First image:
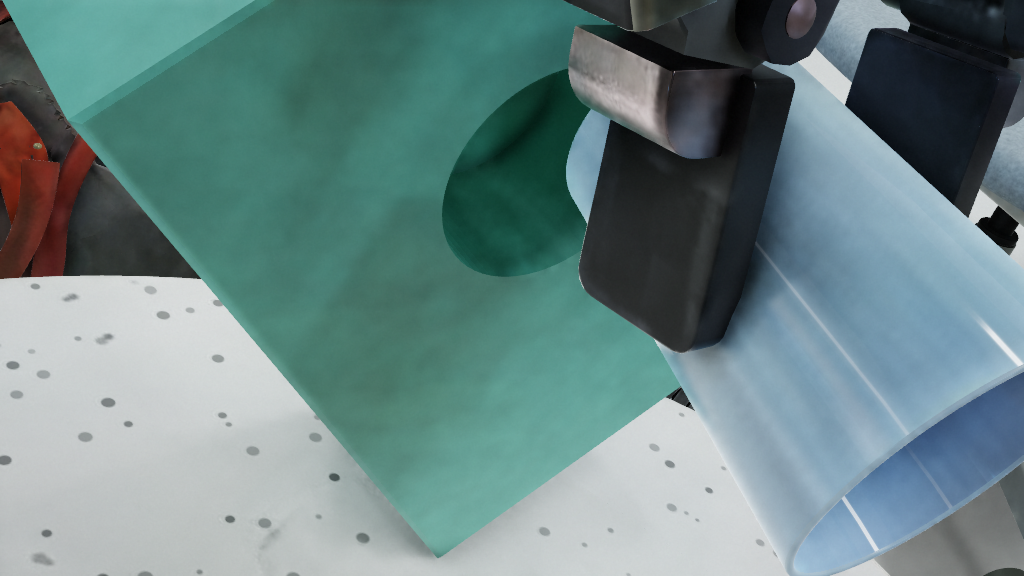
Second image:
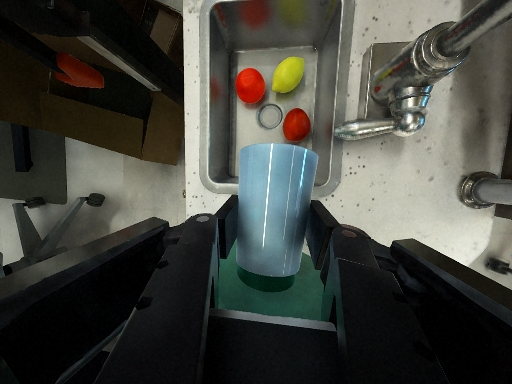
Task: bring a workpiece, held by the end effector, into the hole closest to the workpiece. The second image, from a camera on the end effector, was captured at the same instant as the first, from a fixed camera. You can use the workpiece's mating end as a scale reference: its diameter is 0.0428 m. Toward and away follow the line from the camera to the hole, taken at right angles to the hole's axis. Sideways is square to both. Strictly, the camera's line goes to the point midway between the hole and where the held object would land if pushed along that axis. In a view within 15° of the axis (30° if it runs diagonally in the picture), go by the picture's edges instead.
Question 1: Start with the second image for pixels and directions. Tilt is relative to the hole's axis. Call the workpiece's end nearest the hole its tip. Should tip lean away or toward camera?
away
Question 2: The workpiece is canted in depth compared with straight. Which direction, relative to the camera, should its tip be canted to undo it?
Away from the camera
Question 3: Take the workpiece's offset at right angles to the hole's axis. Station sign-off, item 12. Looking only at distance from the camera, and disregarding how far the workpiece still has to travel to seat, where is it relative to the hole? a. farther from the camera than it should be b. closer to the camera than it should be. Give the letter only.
b
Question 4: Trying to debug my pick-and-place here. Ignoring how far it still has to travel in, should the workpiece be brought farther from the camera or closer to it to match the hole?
Farther
